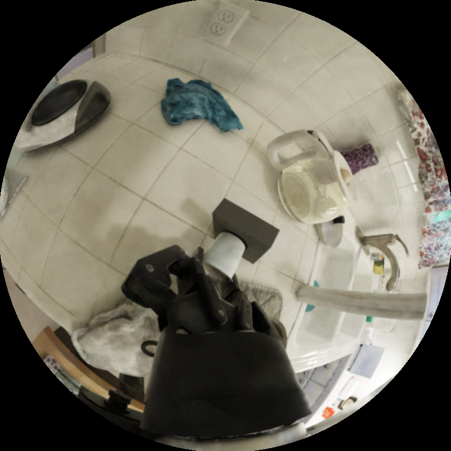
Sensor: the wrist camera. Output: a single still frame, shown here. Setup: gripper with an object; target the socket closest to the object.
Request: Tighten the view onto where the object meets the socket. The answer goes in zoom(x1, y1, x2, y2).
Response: zoom(170, 210, 270, 310)
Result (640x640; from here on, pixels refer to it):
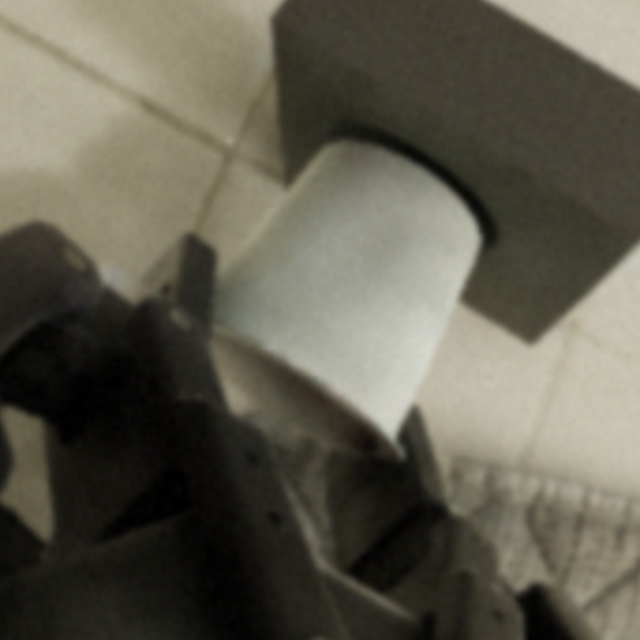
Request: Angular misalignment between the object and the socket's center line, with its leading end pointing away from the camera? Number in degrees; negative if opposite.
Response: 5
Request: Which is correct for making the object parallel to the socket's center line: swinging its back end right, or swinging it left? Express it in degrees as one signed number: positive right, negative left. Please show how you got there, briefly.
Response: Leading end at (401, 198)
30 mm back along its center line: (321, 325)
If it were straight, that would be at (315, 325)
The difference has a component of 5.0 px right
At about 5.42 px/mm, that's 5.0 / 5.42 = 0.9 mm
Its back end leans asin(0.9 / 30) = 2° that way, so its leading end points left
Answer: -2
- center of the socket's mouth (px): (408, 188)
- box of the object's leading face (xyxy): [322, 136, 483, 254]
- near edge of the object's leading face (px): (423, 163)
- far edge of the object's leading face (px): (382, 227)
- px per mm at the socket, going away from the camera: 1.7
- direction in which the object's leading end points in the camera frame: [0.50, -0.73, 0.46]
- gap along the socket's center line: 2.7 mm
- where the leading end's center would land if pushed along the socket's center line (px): (408, 187)
